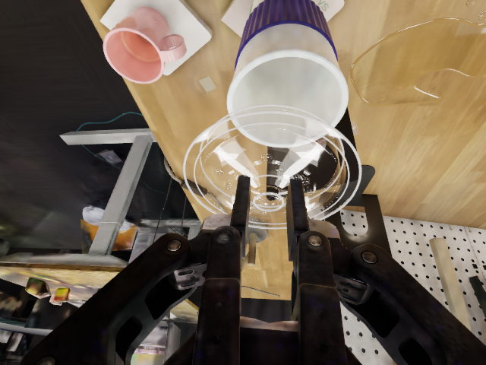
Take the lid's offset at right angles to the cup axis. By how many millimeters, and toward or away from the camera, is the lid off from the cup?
14 mm toward the camera.
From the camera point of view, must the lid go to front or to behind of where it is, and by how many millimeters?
To behind, 14 mm
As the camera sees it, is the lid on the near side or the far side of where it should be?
the near side
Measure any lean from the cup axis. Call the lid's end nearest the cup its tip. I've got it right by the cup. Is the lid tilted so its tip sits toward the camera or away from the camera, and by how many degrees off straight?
Tip away from the camera, 5.3°
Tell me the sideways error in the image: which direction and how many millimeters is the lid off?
Left, 10 mm
